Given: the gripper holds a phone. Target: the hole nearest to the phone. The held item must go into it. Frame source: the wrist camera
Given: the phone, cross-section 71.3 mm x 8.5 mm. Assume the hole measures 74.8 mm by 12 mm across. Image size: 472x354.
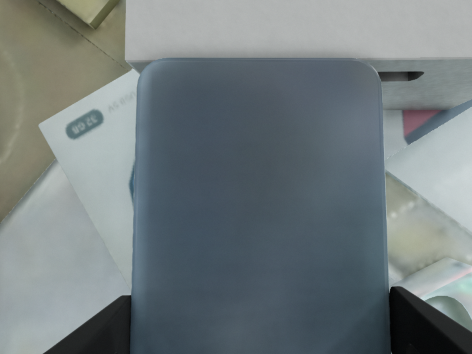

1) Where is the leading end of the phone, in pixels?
(259, 60)
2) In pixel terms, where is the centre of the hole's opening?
(315, 77)
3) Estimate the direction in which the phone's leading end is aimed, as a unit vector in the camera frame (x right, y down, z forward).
[0.00, -1.00, 0.10]
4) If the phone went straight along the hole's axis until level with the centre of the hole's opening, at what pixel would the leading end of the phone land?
(259, 55)
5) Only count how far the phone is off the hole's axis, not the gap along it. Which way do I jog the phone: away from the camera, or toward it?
away
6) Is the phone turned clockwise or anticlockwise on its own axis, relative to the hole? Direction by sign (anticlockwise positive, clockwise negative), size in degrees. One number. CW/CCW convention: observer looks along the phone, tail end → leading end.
-1
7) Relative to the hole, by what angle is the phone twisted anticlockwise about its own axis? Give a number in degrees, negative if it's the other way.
-1
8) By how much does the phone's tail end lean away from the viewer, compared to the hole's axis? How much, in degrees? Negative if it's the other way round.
-1
